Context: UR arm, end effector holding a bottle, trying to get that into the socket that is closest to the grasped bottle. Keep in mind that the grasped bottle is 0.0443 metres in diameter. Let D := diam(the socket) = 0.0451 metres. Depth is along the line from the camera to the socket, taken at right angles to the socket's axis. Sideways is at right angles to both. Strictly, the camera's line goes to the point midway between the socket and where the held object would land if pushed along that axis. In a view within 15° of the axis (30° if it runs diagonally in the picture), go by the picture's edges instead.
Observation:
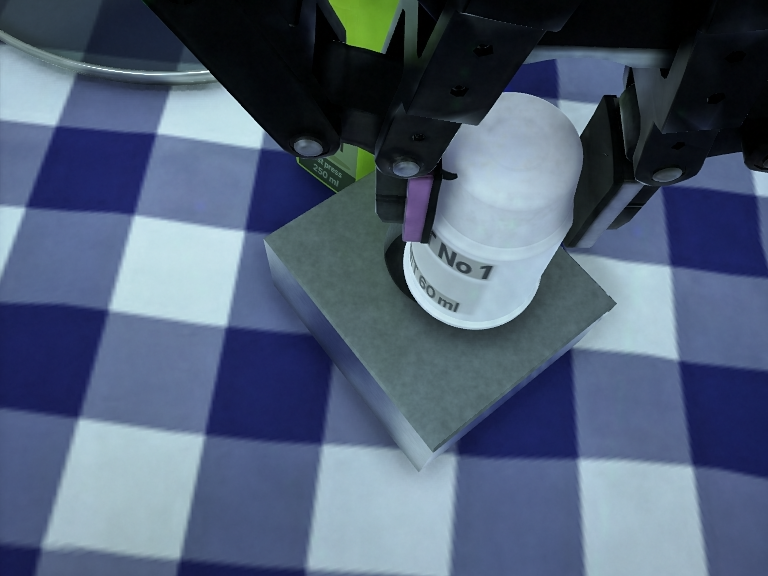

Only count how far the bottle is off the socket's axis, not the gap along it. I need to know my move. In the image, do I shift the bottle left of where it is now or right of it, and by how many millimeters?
Left of it, 7.9 mm
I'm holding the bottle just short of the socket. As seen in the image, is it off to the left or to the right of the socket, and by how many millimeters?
To the right, 7.9 mm
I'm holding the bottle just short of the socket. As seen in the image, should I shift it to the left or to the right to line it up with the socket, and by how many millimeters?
To the left, 7.9 mm
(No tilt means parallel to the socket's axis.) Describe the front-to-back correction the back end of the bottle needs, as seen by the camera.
Leaning away from the camera
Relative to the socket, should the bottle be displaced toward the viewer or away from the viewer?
Away from the viewer
